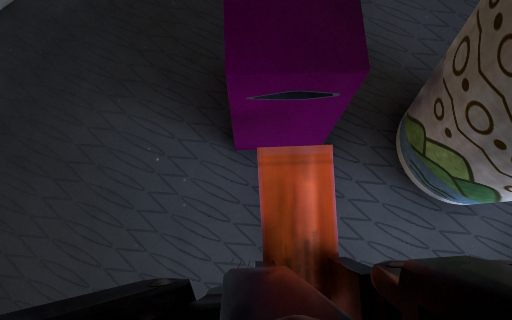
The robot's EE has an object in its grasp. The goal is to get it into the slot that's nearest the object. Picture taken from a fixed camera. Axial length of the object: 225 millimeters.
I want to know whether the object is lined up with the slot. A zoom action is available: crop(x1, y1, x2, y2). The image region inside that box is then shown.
crop(160, 30, 410, 280)
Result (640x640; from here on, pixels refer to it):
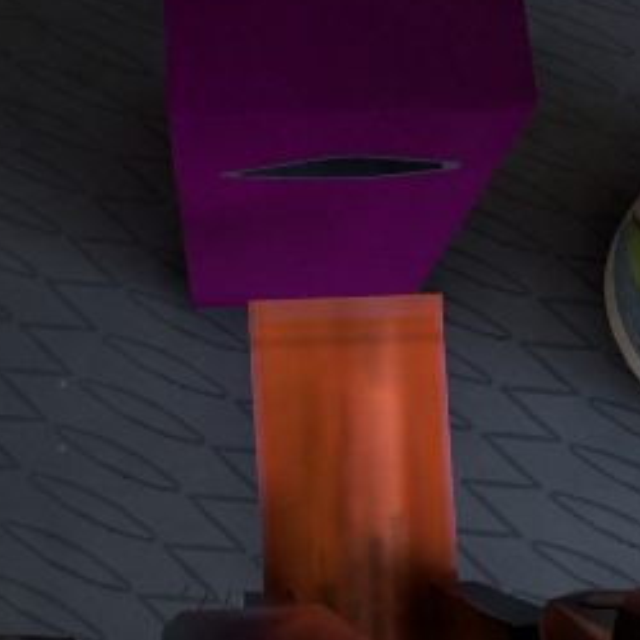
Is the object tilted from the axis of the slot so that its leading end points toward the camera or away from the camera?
toward
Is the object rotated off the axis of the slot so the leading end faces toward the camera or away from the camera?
toward
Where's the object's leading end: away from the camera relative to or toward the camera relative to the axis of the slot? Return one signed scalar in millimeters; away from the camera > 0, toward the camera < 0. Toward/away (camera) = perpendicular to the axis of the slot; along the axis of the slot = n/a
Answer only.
5
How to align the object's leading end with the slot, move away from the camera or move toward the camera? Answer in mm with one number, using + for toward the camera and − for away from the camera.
5
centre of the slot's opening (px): (340, 167)
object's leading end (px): (344, 296)
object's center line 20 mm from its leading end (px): (352, 445)
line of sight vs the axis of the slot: 66 degrees
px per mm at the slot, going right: 7.5
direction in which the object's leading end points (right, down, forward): [-0.05, -1.00, 0.06]
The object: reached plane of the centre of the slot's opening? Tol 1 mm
no
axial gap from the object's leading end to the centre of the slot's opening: 17 mm
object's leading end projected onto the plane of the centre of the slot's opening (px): (336, 182)
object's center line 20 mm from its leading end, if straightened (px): (356, 444)
